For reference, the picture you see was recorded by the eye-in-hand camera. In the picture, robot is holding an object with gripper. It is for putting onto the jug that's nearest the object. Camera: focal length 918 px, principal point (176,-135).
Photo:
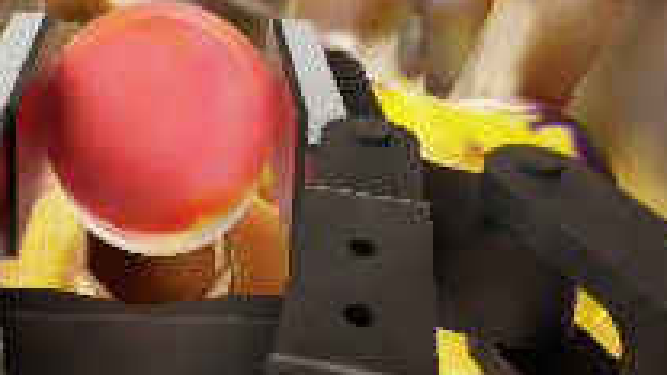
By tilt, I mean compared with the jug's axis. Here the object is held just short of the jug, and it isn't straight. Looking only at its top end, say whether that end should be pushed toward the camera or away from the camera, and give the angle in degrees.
Away from the camera, 15°

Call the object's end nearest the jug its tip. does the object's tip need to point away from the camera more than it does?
no

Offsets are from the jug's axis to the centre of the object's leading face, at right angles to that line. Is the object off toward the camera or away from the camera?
away from the camera

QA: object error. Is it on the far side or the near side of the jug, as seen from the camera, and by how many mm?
Far side, 5 mm
